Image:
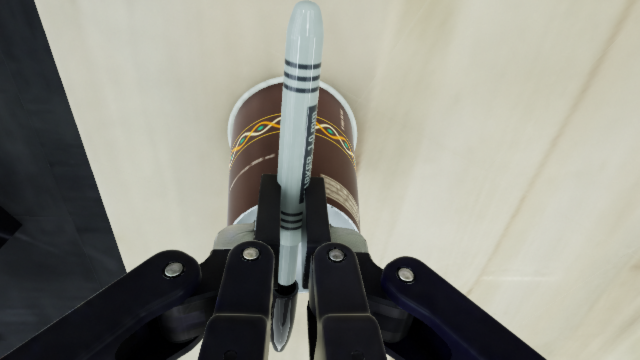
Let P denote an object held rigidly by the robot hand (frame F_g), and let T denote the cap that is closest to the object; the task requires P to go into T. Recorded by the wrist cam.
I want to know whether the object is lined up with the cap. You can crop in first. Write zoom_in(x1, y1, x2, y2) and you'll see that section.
zoom_in(230, 220, 330, 320)
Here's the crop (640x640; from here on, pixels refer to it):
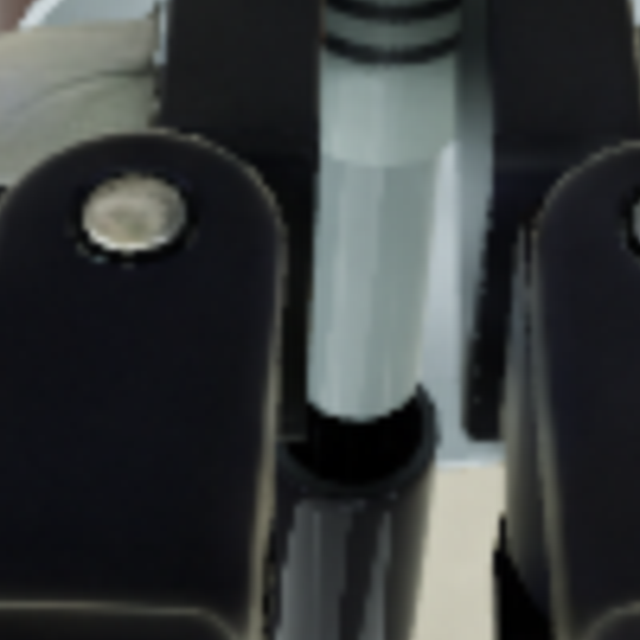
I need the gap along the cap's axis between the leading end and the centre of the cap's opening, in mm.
3.8 mm
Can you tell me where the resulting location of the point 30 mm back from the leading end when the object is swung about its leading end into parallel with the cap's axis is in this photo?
(388, 57)
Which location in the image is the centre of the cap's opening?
(352, 424)
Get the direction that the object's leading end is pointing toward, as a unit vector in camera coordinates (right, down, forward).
[-0.11, 0.82, 0.56]
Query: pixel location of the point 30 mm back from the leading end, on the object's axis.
(382, 59)
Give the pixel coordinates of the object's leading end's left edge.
(295, 363)
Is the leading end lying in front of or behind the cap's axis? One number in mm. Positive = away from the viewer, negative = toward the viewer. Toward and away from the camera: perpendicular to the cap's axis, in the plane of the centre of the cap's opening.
1.9
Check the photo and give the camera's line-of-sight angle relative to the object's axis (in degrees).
39°
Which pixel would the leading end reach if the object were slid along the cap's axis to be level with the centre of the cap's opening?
(354, 402)
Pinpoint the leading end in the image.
(358, 367)
